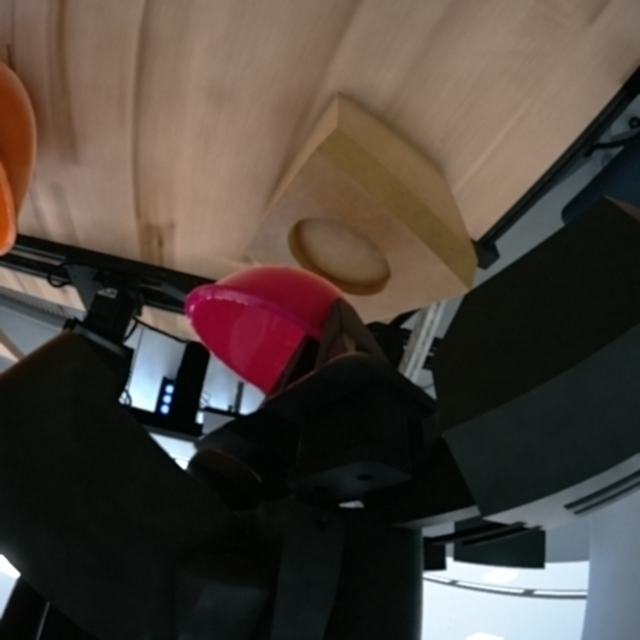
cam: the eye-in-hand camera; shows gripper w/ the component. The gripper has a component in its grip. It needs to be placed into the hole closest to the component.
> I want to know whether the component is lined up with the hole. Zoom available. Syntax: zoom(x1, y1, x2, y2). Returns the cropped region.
zoom(200, 150, 480, 430)
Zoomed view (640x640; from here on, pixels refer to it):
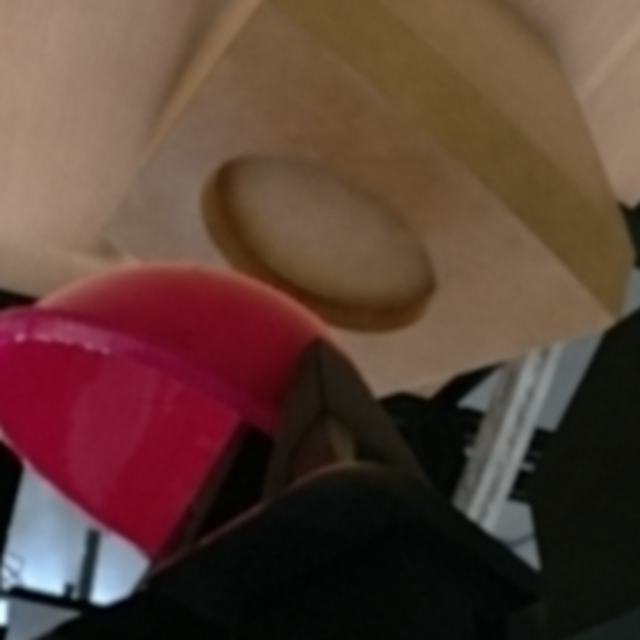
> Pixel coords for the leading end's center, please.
[256, 339]
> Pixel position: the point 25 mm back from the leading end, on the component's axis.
[215, 409]
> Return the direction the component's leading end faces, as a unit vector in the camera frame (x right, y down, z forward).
[0.41, -0.75, 0.52]
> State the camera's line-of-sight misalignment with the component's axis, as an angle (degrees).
56°
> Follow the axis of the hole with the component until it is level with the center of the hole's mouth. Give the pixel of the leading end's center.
[299, 266]
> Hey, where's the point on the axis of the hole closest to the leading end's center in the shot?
[269, 327]
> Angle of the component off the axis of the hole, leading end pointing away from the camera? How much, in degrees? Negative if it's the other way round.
9
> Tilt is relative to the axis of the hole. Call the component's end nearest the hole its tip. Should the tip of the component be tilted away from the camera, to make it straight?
No
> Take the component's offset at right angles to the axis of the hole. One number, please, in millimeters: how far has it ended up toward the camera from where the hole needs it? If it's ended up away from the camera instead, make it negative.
-9.9 mm
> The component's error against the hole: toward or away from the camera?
Away
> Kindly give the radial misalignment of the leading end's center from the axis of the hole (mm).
10.0 mm
